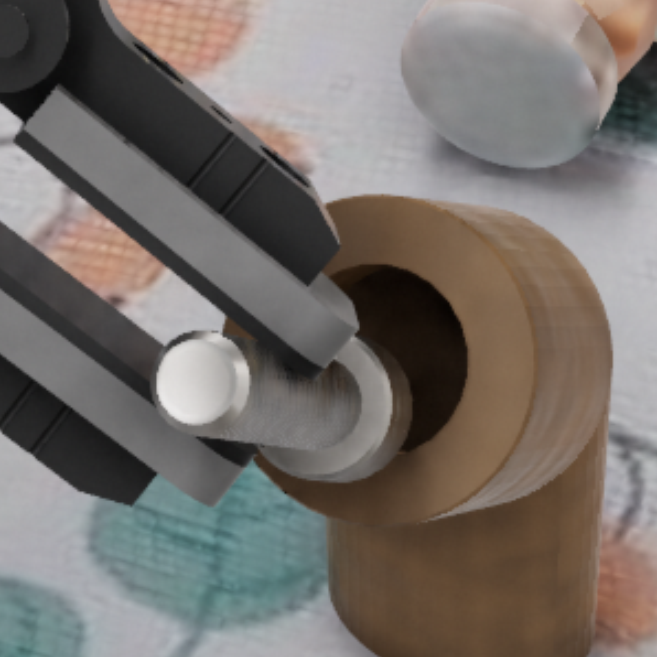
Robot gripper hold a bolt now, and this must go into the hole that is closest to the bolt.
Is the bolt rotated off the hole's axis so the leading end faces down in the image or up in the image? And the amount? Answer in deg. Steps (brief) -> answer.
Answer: Leading end at (342, 407)
30 mm back along its center line: (259, 392)
If it were straight, that would be at (245, 417)
The difference has a component of 23.3 px up in the image
At about 10.3 px/mm, that's 23.3 / 10.3 = 2.3 mm
Its tail end leans asin(2.3 / 30) = 4° that way, so its leading end points down in the image
Final answer: down, 4 deg
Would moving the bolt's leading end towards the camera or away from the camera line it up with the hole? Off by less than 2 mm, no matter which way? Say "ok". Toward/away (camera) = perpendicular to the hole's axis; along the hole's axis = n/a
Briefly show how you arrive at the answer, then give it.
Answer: Leading end at (342, 407), hole at (374, 360)
Gap along the axis ≈ 2.1 mm
Pushed straight in, it lands at (348, 407)
Its miss has a component of 29.8 px away from the camera
Scale that way ≈ 8.9 px/mm
Offset = 29.8 / 8.9 = 3.3 mm
Final answer: towards
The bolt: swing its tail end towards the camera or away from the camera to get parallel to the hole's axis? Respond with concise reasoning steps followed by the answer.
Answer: If it were straight, the bolt would be seen about 18° from end-on
It's seen about 16° from end-on
Its tail end leans 18 - 16 = 2° towards the camera, so its leading end points away from the camera
Final answer: away
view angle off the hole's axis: 18 deg
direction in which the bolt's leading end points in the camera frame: [0.35, 0.13, 0.93]
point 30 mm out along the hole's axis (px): (281, 365)
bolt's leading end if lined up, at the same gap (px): (368, 360)
